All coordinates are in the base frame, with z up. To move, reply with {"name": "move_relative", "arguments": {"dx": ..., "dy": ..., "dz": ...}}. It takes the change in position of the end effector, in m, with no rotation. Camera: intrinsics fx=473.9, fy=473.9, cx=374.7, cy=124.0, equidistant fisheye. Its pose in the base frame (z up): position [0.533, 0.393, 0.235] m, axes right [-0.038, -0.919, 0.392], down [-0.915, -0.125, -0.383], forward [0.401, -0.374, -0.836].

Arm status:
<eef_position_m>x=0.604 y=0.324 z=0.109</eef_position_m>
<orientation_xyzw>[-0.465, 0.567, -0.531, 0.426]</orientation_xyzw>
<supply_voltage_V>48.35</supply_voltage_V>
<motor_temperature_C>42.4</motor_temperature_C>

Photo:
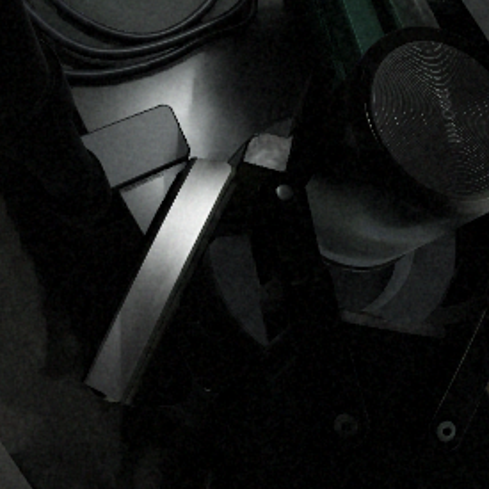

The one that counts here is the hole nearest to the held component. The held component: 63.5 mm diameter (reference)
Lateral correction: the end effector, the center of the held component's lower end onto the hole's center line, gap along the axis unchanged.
{"name": "move_relative", "arguments": {"dx": -0.015, "dy": 0.001, "dz": 0.000}}
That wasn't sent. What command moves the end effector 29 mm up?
{"name": "move_relative", "arguments": {"dx": 0.000, "dy": 0.000, "dz": 0.029}}
